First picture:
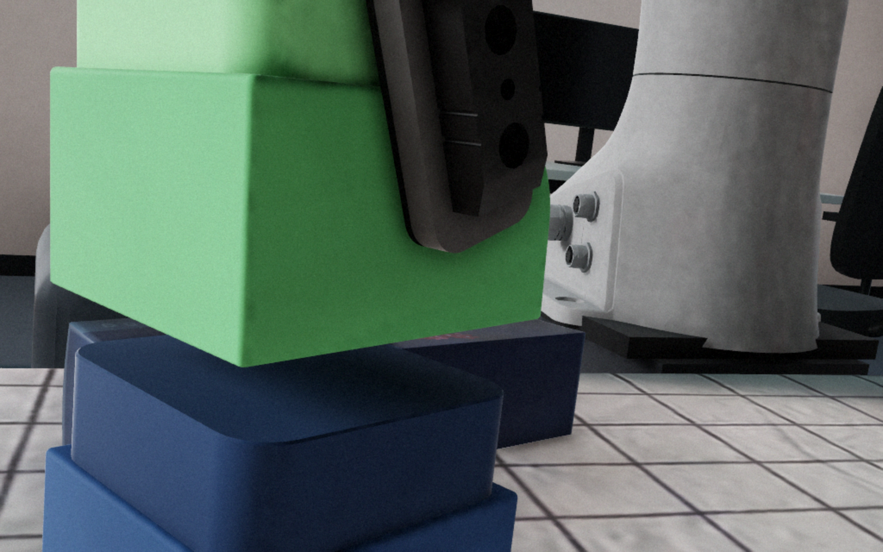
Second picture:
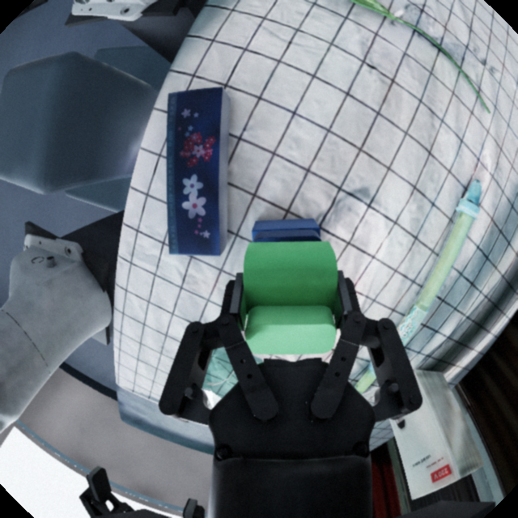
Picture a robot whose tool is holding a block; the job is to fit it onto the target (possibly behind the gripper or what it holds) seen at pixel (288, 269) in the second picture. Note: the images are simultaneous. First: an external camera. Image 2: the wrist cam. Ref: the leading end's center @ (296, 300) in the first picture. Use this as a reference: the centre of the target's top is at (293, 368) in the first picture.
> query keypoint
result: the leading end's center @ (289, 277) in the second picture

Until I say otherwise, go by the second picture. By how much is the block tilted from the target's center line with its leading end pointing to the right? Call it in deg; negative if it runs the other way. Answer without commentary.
1.1
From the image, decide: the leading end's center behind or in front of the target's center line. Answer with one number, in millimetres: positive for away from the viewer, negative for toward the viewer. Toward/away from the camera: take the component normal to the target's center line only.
1
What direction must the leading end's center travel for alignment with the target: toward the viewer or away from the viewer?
Toward
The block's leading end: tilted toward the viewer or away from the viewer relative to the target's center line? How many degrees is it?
1.7° toward
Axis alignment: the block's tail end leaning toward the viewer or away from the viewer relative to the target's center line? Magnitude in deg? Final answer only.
1.7° away
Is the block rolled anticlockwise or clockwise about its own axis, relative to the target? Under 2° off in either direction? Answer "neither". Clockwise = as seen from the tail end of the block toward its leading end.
neither
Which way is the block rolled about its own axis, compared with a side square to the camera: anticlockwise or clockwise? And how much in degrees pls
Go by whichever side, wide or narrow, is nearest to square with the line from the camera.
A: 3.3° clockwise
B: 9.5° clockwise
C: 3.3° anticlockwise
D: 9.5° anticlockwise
A
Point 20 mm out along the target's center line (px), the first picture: (302, 259)
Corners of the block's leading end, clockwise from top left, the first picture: (48, 282), (327, 261), (542, 318), (240, 369)
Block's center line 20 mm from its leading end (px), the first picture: (301, 188)
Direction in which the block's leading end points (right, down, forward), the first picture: [-0.07, 0.98, 0.17]
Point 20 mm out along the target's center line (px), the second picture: (289, 280)
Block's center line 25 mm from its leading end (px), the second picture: (290, 294)
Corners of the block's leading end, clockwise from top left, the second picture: (248, 242), (329, 241), (323, 307), (253, 308)
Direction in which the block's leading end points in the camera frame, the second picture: [0.08, -0.42, 0.91]
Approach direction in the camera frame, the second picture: [0.07, -0.39, 0.92]
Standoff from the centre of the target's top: 13 mm
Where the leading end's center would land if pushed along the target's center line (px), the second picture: (288, 270)
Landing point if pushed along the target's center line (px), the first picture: (290, 369)
